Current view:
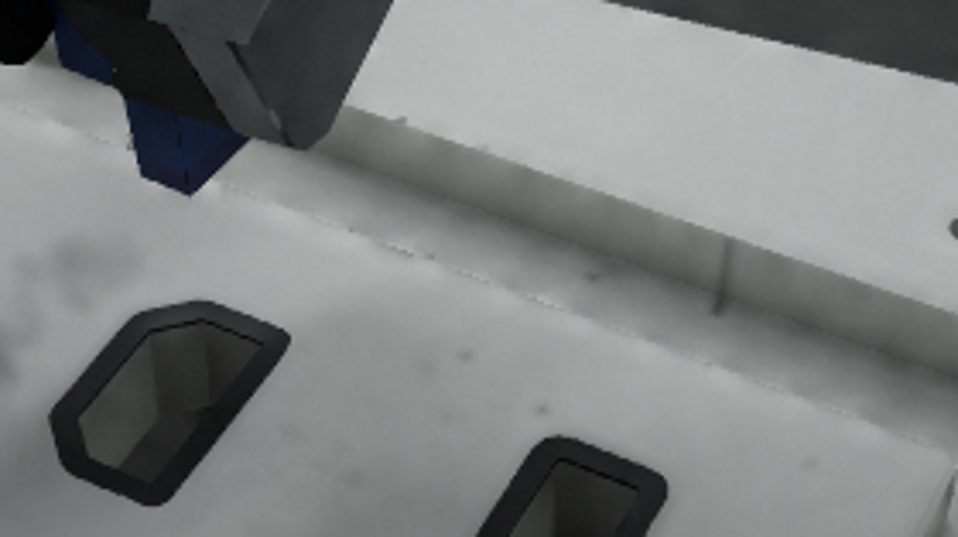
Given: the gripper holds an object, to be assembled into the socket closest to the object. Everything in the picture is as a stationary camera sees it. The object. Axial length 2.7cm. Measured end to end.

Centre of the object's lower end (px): (219, 119)
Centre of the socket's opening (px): (160, 392)
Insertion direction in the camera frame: [0.07, 0.71, 0.70]
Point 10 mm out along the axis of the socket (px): (152, 311)

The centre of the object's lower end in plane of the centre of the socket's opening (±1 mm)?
No
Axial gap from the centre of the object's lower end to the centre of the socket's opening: 22.3 mm
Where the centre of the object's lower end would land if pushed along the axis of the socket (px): (232, 308)

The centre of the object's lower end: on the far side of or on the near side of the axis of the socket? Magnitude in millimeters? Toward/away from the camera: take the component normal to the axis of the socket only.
Far side, 9.4 mm

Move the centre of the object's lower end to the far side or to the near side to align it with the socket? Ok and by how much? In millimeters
Near side, 9.4 mm

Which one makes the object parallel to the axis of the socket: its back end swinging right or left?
Right

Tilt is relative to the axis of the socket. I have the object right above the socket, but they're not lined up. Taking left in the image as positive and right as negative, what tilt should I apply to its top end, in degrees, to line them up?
-5°
